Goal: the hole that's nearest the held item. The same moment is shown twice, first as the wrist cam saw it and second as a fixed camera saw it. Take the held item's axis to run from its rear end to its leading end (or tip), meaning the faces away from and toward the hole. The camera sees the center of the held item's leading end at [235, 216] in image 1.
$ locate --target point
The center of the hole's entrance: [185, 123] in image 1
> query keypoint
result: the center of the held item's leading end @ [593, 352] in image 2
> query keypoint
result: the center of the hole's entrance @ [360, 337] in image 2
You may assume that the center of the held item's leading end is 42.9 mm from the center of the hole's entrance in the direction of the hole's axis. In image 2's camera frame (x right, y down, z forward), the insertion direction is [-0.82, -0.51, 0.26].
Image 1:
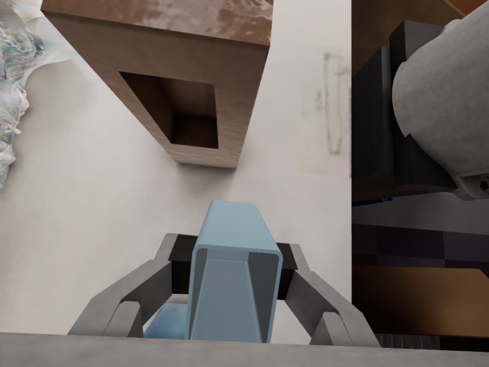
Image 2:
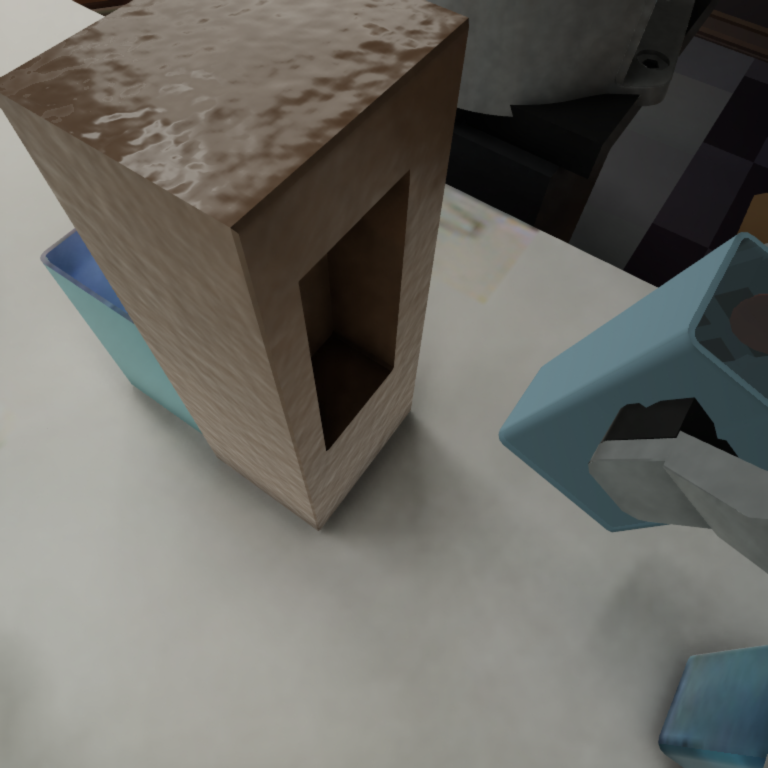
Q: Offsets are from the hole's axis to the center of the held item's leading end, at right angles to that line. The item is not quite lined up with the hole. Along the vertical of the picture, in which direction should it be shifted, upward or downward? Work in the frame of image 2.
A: Downward
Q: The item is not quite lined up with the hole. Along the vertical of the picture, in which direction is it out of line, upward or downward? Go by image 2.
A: Upward
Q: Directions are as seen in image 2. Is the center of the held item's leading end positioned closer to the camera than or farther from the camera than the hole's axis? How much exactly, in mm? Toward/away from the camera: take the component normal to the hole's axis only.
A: Farther, 19.1 mm
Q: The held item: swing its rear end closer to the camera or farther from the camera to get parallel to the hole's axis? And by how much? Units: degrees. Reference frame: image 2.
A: Closer, 14°
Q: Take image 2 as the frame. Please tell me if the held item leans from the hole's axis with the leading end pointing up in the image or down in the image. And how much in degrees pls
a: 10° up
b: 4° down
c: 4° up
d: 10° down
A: a
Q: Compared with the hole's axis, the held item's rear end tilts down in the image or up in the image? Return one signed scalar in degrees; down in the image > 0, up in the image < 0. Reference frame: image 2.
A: 10
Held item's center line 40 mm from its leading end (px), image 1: [226, 292]
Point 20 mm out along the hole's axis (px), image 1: [180, 162]
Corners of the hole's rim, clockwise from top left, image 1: [118, 71], [214, 84], [219, 149], [171, 143]
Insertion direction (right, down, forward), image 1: [0.09, -0.98, 0.16]
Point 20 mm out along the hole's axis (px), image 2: [438, 384]
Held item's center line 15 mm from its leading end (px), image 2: [645, 395]
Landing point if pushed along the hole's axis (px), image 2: [431, 264]
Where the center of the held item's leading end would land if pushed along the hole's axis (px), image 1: [243, 133]
